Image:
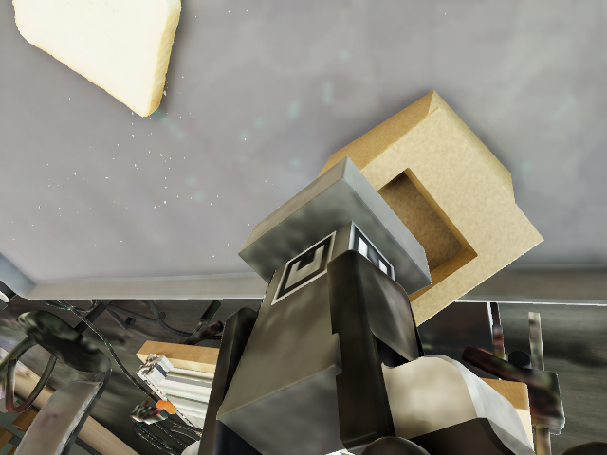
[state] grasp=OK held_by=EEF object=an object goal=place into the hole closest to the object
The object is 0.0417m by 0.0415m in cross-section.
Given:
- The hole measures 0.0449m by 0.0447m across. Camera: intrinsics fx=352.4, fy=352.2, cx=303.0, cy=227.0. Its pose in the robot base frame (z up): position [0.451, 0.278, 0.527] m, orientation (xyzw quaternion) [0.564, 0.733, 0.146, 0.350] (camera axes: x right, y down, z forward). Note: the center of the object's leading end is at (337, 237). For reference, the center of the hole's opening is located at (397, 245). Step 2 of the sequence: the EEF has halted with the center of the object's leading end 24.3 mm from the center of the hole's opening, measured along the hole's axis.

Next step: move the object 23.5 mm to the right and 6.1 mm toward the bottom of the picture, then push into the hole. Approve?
No. Tilt the object's back end 3 degrees to the right and 23 degrees toward the top of the picture, pivoting on its leading end. Then make that move, and slide it straight in.
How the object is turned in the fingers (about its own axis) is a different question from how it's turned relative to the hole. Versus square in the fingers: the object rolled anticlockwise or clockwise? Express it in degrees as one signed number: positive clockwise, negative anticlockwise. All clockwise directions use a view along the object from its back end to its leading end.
-1
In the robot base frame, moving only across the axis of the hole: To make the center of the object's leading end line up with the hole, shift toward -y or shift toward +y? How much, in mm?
24.2 mm +y
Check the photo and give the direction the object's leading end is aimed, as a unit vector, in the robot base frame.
[0.21, -0.15, -0.97]
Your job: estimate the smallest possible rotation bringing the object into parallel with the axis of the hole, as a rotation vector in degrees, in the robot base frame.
[2, -23, 4]
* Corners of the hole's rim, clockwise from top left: (320, 235), (408, 166), (478, 255), (386, 319)
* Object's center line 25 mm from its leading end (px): (329, 281)
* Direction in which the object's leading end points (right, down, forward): [0.17, -0.49, 0.86]
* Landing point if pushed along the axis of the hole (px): (339, 229)
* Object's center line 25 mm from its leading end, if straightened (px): (334, 249)
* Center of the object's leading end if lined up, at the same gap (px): (406, 256)
